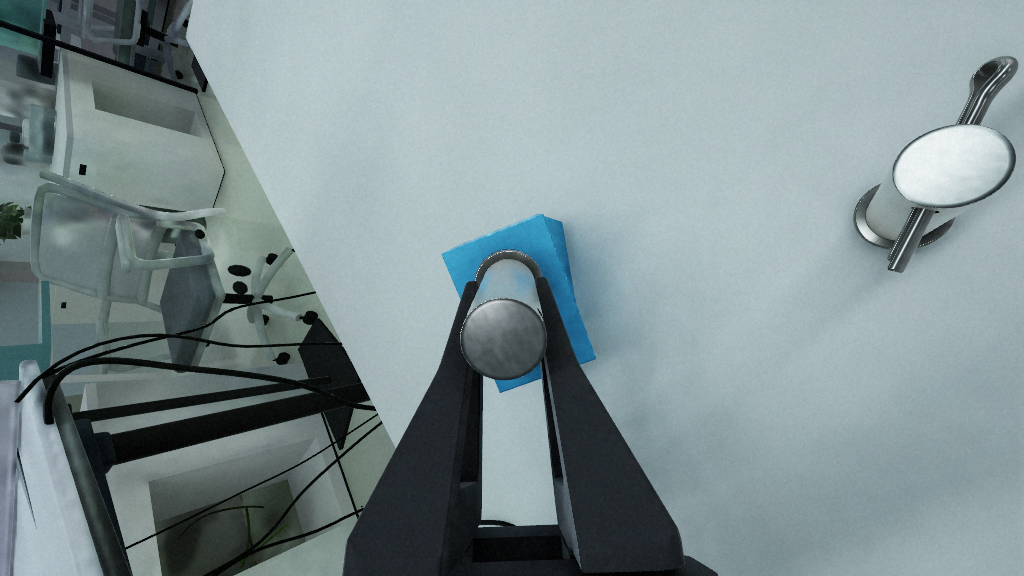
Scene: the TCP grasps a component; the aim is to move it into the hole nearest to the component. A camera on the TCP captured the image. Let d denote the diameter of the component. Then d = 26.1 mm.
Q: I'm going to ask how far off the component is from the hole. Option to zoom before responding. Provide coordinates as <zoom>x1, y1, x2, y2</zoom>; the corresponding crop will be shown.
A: <zoom>420, 220, 580, 380</zoom>
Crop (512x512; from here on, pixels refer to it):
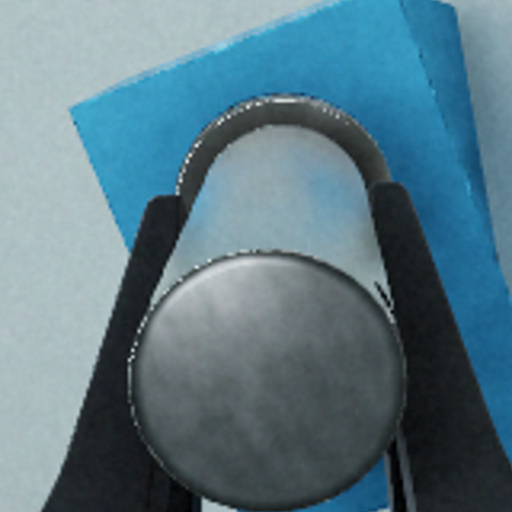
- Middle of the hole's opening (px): (284, 201)
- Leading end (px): (284, 202)
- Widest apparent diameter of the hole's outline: 217 px
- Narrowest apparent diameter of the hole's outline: 212 px
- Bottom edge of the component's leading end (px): (284, 306)
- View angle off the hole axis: 10°
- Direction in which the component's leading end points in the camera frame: [0.01, -0.21, 0.98]
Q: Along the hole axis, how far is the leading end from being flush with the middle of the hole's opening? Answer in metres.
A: Unclear when looking along the axis: roughly 0.0020 to 0.0190 m. A side view would settle it.
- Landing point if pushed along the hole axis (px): (286, 186)
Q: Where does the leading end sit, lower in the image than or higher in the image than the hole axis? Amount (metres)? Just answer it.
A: Higher, 0.0019 m
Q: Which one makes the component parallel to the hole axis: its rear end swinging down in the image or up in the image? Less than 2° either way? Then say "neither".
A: neither
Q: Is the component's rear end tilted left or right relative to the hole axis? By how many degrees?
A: 0°
